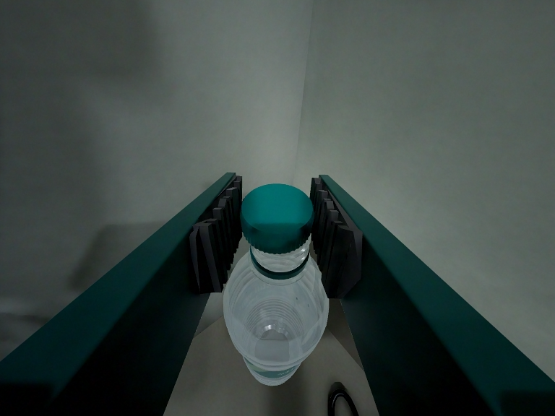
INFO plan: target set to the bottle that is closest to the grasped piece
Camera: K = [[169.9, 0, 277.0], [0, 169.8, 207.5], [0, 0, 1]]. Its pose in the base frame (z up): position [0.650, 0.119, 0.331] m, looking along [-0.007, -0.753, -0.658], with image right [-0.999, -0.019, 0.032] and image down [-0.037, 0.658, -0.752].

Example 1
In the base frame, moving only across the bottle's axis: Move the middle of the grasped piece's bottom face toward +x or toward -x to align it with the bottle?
-x
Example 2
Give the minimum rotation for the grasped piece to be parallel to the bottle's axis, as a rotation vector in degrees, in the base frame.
[4, -1, 0]
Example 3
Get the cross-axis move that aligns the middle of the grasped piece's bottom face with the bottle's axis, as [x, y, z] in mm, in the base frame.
[-2.0, 2.8, 0.0]
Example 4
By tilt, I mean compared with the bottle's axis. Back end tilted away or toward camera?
toward
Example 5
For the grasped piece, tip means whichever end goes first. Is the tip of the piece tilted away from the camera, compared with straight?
Yes
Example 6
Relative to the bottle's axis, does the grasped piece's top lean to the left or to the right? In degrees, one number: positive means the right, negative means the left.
-1
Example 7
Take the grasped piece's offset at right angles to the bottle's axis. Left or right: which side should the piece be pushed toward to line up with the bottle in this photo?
right
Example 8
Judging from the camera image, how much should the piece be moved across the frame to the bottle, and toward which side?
2.1 mm toward the right
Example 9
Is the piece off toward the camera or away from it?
away
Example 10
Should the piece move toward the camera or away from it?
toward
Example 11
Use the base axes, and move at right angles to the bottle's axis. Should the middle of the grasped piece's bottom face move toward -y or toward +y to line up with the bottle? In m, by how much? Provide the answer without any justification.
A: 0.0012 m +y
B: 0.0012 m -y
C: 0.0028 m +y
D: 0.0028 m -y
C
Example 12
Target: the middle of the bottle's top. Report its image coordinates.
[280, 232]
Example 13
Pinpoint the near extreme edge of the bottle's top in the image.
[279, 259]
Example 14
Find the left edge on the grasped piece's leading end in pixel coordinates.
[242, 221]
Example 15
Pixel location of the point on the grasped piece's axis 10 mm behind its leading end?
[277, 208]
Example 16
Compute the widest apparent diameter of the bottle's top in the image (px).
61
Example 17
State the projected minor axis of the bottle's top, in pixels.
47
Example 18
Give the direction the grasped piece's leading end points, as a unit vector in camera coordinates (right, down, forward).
[-0.02, 0.70, 0.71]
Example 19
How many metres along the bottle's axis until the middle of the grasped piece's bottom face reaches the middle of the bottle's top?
0.0029 m
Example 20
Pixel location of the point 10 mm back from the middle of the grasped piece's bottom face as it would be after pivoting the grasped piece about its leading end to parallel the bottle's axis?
[277, 207]
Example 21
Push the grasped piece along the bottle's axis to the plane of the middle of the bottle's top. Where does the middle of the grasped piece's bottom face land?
[276, 227]
